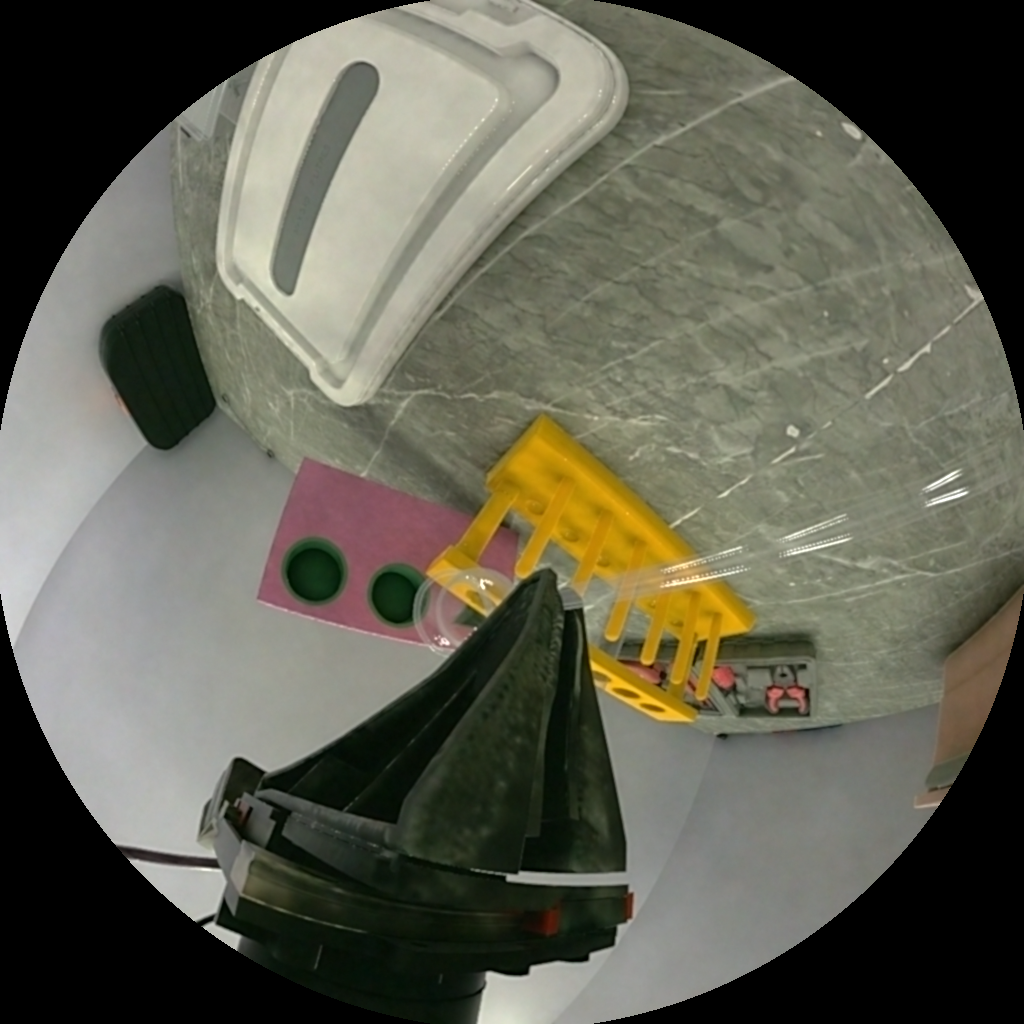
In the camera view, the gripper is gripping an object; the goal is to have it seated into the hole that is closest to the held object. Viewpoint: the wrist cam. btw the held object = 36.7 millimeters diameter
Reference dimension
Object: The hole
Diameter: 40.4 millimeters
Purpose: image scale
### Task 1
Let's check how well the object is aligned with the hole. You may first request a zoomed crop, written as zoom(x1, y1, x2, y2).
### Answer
zoom(260, 480, 760, 980)
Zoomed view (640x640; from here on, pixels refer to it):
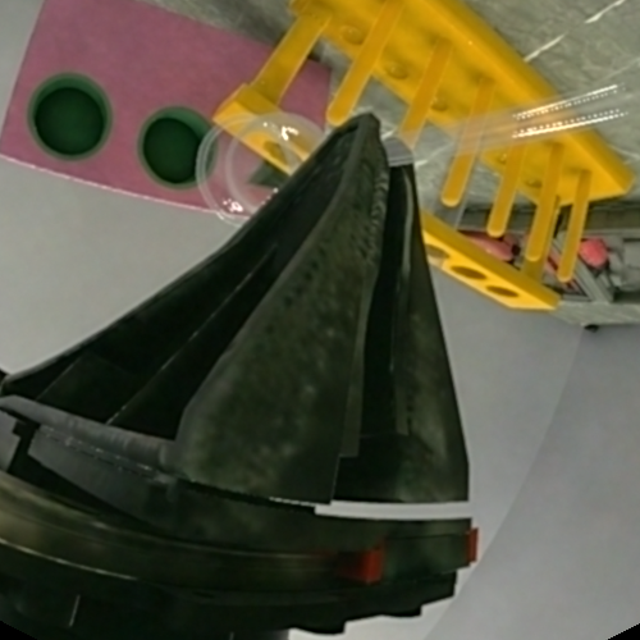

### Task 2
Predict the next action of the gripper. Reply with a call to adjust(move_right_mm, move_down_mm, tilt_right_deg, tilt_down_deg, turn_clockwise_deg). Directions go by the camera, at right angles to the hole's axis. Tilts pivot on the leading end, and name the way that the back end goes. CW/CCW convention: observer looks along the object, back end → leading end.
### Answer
adjust(3.9, -17.4, -7, 1, 0)

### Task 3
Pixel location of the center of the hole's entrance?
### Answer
(178, 147)

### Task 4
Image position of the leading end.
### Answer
(248, 171)

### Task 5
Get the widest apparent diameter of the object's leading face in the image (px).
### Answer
114

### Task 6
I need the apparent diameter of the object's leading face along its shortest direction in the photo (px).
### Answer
100

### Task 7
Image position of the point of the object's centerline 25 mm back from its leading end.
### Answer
(293, 165)

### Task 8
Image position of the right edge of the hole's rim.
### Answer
(213, 151)

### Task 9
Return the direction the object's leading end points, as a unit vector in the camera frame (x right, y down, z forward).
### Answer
[-0.63, 0.29, 0.72]

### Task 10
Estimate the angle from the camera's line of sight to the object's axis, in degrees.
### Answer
30

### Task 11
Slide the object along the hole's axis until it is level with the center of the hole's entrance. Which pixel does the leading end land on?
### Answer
(169, 178)
